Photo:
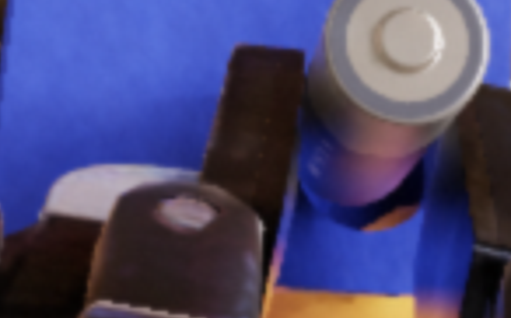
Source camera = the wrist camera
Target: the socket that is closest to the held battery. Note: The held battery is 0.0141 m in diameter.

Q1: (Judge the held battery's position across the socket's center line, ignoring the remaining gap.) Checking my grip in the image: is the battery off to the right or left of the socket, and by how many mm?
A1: Left, 2 mm
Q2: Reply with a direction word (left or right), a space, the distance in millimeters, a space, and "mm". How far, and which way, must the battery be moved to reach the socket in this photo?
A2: right 2 mm
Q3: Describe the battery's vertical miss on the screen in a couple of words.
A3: Too far up
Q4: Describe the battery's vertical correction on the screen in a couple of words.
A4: Move it down
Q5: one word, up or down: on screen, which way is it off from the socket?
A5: up
